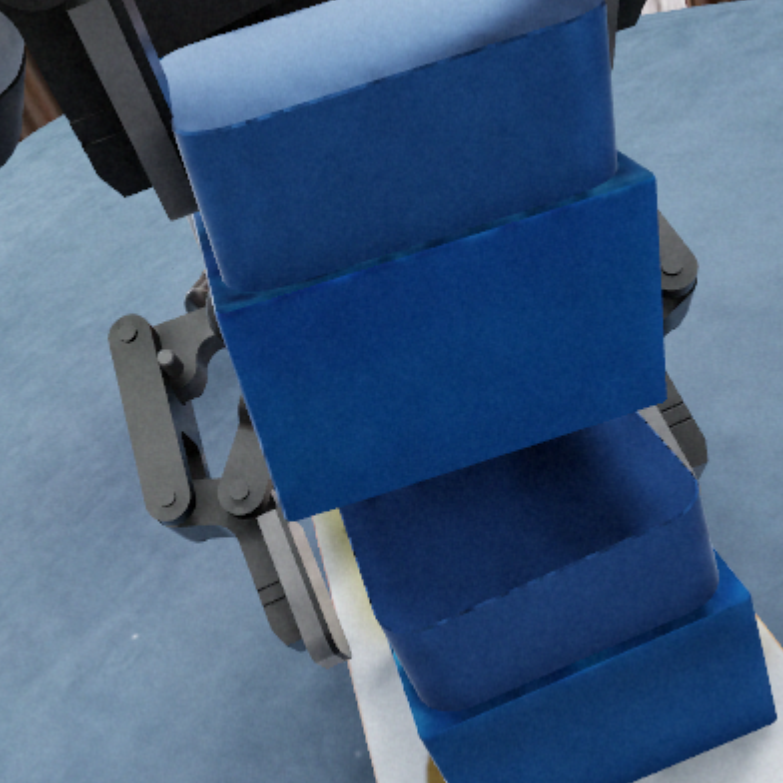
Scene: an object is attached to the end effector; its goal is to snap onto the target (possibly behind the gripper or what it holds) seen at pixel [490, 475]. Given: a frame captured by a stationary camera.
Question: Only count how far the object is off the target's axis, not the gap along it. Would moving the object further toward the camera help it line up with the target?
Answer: Yes

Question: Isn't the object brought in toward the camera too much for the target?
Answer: No

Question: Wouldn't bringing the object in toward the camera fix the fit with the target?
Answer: Yes

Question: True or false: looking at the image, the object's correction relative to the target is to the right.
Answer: True

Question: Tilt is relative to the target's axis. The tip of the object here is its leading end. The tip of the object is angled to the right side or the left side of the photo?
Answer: It is angled to the left side.

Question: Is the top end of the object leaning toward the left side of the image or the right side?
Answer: Right side

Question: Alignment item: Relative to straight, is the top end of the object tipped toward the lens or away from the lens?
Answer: The top end is tipped 2° away from the lens.

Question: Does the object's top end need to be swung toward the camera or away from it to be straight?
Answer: The top end needs to be swung toward the camera.

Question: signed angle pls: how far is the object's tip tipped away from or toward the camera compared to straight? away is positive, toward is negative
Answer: -2°
